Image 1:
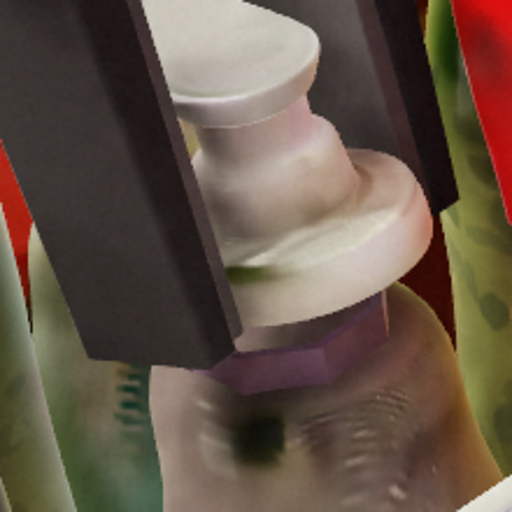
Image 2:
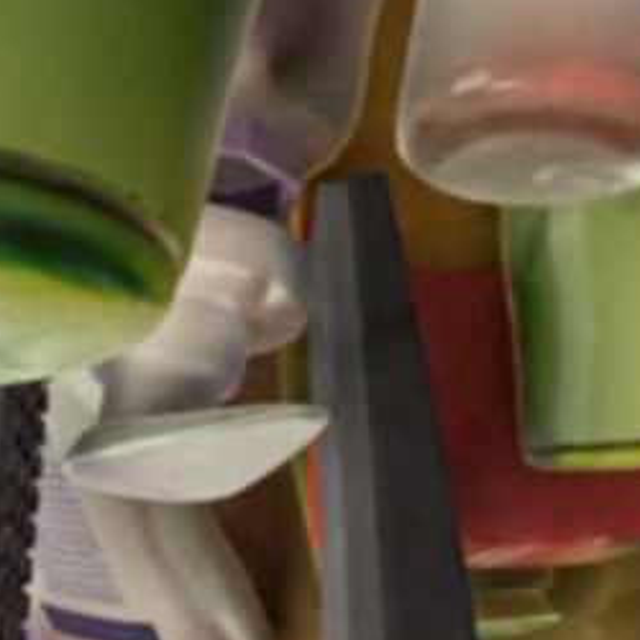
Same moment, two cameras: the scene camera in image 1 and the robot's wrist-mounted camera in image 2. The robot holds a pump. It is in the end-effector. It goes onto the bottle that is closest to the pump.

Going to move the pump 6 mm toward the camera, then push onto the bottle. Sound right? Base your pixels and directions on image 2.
Not yet. Swing the pump's back end 8° away from the camera, pivoting on its leading end. Then make that move, and guide it straight on.

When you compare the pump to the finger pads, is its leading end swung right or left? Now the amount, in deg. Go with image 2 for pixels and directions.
4° right
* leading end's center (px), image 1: x=306, y=262
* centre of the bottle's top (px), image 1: x=278, y=296
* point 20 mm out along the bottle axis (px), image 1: x=249, y=154
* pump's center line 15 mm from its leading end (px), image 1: x=271, y=151
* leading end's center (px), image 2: x=187, y=259
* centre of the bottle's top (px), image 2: x=192, y=191
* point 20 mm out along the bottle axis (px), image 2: x=176, y=355
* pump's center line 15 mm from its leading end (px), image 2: x=176, y=374
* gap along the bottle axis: 7 mm
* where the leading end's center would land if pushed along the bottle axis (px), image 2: x=192, y=209
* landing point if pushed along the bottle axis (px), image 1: x=315, y=309
